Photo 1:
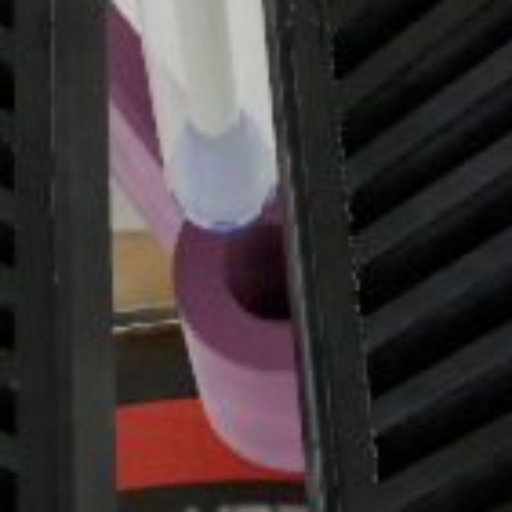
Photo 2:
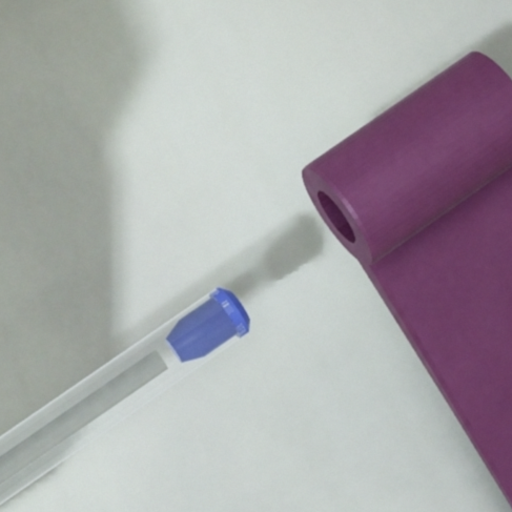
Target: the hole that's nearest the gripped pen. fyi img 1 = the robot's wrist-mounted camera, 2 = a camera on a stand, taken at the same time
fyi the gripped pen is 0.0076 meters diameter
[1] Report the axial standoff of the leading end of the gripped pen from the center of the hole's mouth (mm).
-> 18.7
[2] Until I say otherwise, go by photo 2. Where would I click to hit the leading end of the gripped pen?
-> [239, 305]
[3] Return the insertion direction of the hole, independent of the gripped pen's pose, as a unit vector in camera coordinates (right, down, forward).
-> [0.81, -0.56, 0.15]
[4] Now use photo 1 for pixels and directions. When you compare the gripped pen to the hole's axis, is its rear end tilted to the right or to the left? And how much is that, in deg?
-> 1 degree right
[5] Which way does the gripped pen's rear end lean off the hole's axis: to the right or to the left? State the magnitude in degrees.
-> 1 degree right
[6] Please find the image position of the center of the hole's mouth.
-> [280, 264]
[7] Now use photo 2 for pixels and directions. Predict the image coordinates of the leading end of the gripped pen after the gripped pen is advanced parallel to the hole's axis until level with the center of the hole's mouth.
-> [348, 228]
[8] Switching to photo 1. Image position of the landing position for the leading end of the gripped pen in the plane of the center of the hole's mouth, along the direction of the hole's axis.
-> [239, 268]
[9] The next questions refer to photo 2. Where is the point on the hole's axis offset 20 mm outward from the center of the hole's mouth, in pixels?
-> [220, 297]
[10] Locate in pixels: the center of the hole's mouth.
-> [336, 216]
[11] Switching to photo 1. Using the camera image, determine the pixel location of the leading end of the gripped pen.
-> [223, 184]
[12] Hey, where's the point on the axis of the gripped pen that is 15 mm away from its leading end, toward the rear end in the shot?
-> [212, 101]
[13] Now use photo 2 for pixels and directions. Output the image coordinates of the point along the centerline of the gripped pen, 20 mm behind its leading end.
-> [119, 388]
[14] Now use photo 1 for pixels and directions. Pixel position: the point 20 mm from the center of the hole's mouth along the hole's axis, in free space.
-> [267, 174]
